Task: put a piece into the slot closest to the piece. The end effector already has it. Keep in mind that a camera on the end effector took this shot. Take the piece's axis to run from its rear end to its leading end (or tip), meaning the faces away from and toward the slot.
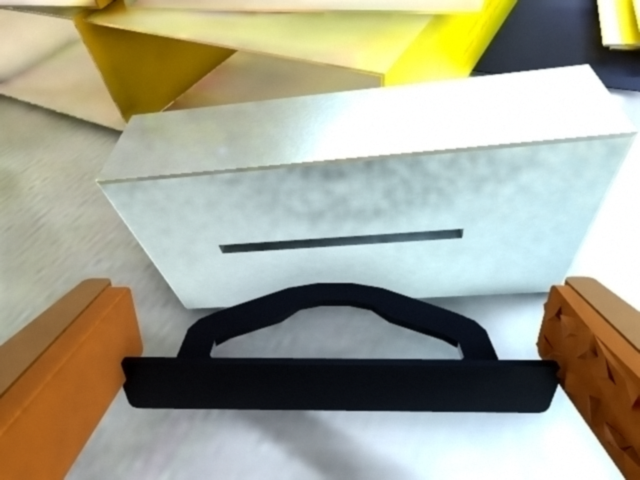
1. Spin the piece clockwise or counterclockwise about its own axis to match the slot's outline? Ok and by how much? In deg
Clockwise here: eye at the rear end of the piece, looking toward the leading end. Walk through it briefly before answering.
Across its leading end, its midline runs from (289, 285) to (381, 286)
Matched to the slot, that would run from (289, 290) to (381, 281)
So it's rolled about 7° clockwise
Answer: 7 deg counterclockwise
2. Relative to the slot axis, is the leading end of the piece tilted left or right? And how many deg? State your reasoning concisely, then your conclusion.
Leading end at (335, 285)
20 mm back along its center line: (335, 364)
If it were straight, that would be at (333, 386)
The difference has a component of 1.8 px right
At about 6.26 px/mm, that's 1.8 / 6.26 = 0.3 mm
Its rear end leans asin(0.3 / 20) = 1° that way, so its leading end points left
Answer: 1 deg left
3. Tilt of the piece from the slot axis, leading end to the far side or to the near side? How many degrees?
19 deg to the far side
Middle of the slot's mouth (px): (337, 241)
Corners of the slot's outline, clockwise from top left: (218, 245), (463, 228), (462, 238), (222, 253)
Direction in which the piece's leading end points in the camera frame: [0.03, -0.51, 0.86]
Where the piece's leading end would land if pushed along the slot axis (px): (335, 241)
